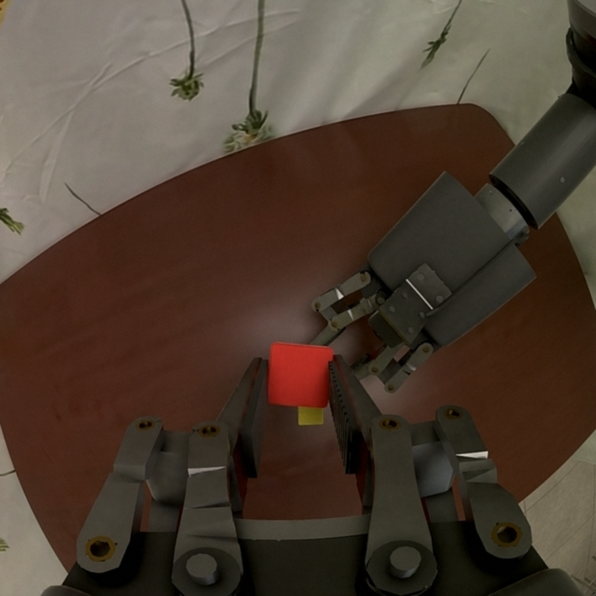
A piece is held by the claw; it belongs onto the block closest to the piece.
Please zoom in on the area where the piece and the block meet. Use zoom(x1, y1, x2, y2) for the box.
zoom(200, 280, 390, 470)
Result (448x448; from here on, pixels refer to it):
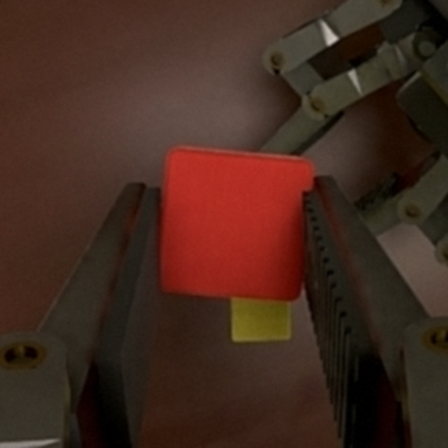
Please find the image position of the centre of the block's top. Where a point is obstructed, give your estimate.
x=259, y=282
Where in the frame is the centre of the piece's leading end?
x=234, y=218
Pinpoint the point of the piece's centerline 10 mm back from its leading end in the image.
x=234, y=223
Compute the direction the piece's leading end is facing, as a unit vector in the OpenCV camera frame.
[0.00, 0.13, 0.99]
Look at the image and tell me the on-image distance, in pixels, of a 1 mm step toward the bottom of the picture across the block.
4.3
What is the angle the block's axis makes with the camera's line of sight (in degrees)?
9 degrees
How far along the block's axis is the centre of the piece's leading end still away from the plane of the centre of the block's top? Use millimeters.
Can't tell exactly from nearly end-on: roughly 0 to 5 mm. A side view would settle it.
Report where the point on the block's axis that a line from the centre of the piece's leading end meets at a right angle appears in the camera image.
x=260, y=283
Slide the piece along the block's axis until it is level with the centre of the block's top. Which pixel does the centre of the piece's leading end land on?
x=234, y=217
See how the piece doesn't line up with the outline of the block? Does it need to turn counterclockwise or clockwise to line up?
counterclockwise
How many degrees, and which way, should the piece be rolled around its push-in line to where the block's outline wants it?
7° counterclockwise.
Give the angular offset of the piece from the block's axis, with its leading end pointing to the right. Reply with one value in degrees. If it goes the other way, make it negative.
-1
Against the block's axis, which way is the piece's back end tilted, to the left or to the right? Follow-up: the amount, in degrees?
right, 1 degree
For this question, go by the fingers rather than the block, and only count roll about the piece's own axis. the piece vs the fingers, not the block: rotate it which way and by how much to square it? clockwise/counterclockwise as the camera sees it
counterclockwise, 7°
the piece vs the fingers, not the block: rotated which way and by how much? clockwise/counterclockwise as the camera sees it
clockwise, 7°
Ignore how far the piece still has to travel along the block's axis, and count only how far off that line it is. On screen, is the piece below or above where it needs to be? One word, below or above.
above
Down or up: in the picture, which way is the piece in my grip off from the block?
up
